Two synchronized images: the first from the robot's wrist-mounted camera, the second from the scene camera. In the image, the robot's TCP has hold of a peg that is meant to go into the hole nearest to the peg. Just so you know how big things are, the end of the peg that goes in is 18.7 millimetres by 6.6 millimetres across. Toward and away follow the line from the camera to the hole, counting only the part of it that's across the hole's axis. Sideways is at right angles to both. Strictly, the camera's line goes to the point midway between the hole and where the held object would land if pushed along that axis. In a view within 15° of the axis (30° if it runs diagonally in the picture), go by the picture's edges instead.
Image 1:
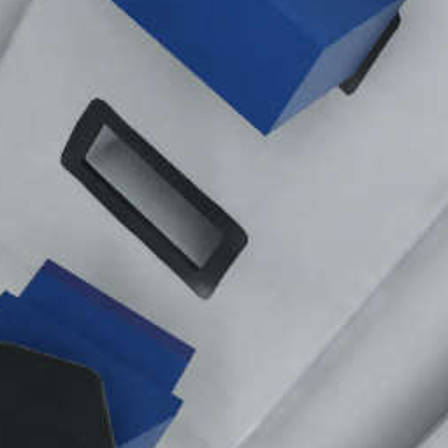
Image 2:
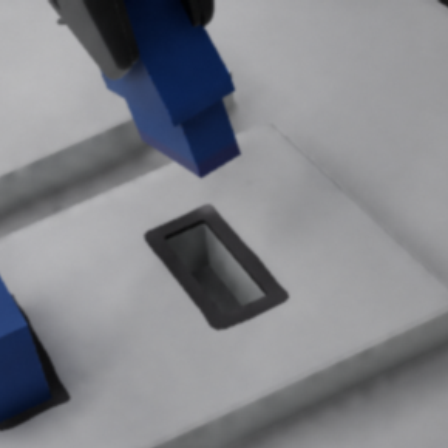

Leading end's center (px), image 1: [109, 323]
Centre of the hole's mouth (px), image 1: [150, 197]
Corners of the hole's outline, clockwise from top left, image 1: [102, 120], [225, 235], [197, 274], [78, 161]
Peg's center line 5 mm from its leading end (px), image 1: [92, 348]
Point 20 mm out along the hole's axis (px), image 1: [42, 273]
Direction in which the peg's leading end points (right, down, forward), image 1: [0.41, -0.46, 0.79]
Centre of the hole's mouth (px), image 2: [213, 264]
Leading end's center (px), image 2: [188, 146]
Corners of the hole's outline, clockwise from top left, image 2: [162, 236], [204, 218], [269, 294], [223, 315]
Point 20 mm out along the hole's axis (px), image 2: [203, 165]
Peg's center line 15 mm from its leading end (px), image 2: [154, 57]
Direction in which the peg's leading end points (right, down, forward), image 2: [0.42, 0.73, 0.54]
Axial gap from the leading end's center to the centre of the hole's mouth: 17 mm
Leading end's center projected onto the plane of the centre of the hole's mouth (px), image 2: [198, 227]
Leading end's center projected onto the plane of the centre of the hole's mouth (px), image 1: [195, 257]

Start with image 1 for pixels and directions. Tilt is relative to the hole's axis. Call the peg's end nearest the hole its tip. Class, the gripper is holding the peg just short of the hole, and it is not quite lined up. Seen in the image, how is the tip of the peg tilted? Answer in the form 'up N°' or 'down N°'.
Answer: up 11.6°

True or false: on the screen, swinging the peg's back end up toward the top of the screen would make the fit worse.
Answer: False

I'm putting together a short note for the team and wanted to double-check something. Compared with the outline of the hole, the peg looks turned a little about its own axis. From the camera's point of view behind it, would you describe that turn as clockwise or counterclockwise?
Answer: Counterclockwise

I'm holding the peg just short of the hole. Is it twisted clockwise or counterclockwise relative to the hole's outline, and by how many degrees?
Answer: Counterclockwise, 3.9 degrees.

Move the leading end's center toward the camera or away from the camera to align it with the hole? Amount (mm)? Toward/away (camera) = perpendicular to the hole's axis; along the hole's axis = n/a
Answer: 0 mm

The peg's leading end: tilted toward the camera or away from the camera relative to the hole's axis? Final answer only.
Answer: Away

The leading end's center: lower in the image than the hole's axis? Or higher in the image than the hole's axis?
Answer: Lower
